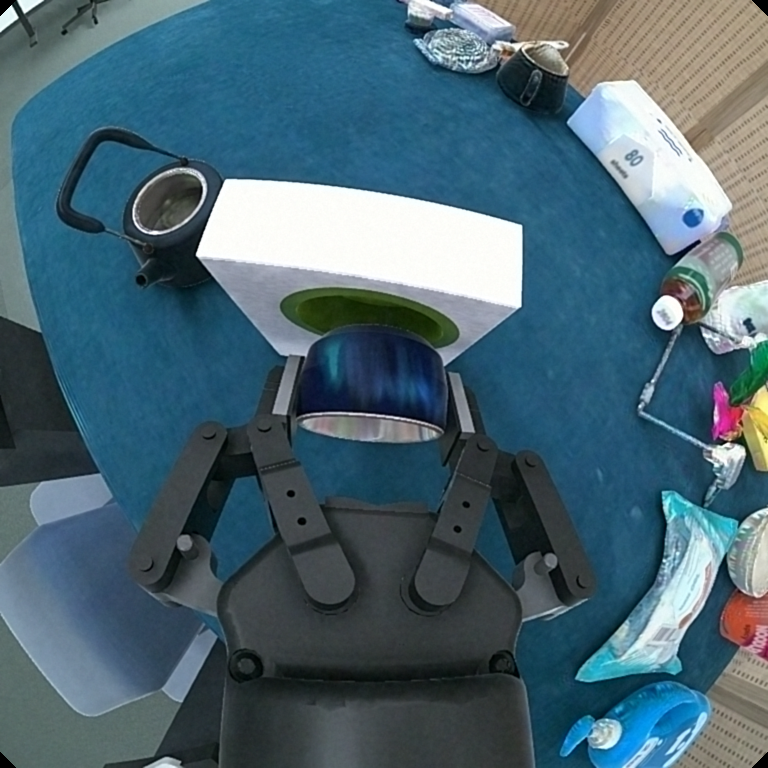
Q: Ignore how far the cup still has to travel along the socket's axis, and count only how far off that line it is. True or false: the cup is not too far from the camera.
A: False
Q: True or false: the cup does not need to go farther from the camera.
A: True
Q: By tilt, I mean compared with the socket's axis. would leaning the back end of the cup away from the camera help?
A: yes
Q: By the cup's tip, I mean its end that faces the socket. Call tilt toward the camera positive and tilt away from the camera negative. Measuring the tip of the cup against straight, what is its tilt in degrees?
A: -8°
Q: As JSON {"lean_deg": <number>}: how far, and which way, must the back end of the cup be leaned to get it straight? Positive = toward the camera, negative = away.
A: {"lean_deg": -8}
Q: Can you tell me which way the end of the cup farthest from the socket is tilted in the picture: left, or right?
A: Right
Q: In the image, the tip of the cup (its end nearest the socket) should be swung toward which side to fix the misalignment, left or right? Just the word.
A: right
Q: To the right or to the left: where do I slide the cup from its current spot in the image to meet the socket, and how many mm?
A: To the left, 5 mm
